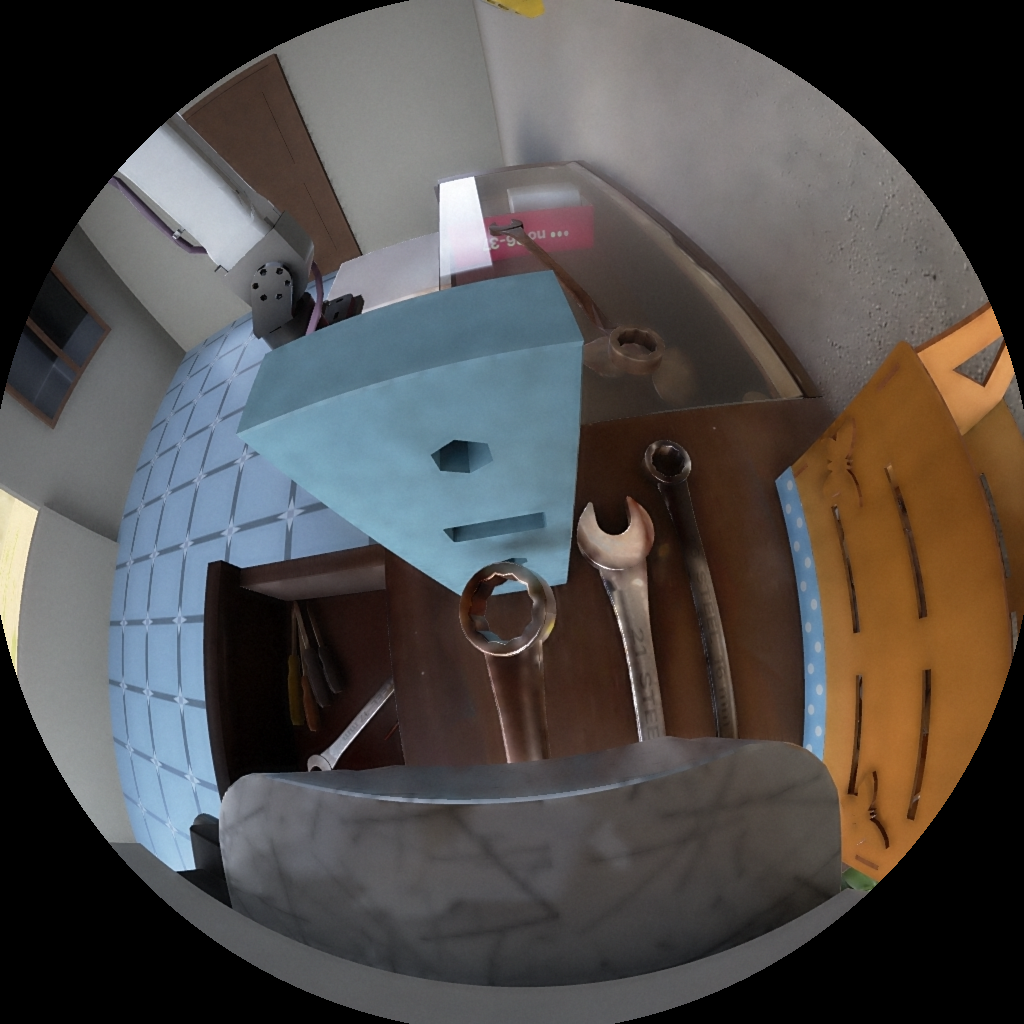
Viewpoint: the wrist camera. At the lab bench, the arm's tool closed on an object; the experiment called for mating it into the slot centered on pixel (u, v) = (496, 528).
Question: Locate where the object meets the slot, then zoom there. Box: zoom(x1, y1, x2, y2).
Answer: zoom(290, 390, 680, 780)
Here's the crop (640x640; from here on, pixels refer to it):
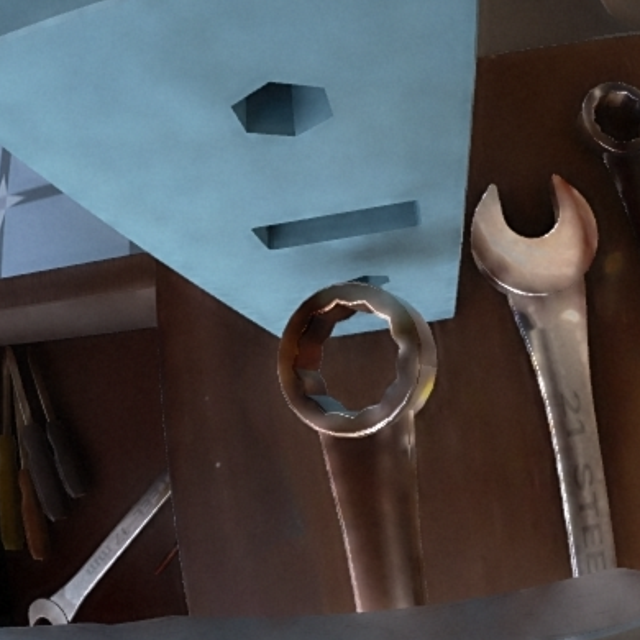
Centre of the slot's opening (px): [339, 226]
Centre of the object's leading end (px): [346, 287]
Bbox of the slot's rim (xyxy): [249, 199, 422, 250]
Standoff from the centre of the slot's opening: 7.6 mm
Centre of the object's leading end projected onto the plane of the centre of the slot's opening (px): [341, 252]
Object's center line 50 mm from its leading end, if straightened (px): [380, 538]

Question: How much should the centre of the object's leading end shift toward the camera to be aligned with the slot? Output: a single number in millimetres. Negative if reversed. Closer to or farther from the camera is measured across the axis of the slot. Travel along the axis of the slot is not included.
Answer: +14.7

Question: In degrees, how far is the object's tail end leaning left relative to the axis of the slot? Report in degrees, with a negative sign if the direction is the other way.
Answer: 0

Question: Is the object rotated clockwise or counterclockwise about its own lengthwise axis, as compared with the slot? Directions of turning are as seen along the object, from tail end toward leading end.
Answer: Counterclockwise
